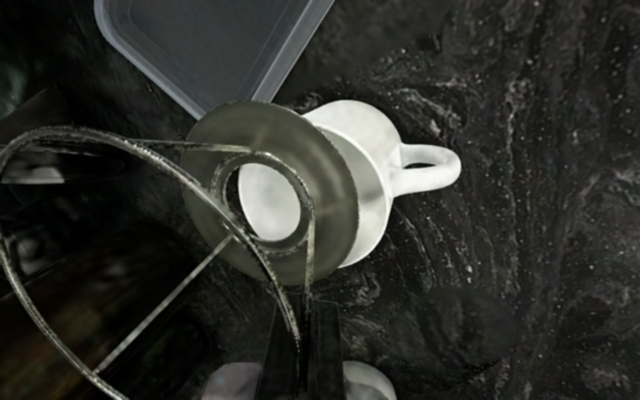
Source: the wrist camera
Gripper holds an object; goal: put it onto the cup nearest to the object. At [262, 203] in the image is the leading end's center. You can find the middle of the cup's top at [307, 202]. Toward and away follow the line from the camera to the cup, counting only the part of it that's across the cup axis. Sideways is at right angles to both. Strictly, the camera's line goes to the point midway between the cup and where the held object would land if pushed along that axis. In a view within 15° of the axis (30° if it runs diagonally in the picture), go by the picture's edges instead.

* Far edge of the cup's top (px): [264, 244]
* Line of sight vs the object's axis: 39°
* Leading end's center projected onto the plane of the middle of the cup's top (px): [266, 199]
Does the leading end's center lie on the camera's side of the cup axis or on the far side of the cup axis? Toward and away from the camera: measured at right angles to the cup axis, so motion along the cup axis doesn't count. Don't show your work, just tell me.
Far side
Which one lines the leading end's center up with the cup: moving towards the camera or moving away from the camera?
Towards
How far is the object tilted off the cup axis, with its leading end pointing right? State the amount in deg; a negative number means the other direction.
+1
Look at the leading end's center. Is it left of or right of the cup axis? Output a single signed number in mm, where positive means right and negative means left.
-15.9
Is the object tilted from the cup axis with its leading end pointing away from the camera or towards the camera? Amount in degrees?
0°
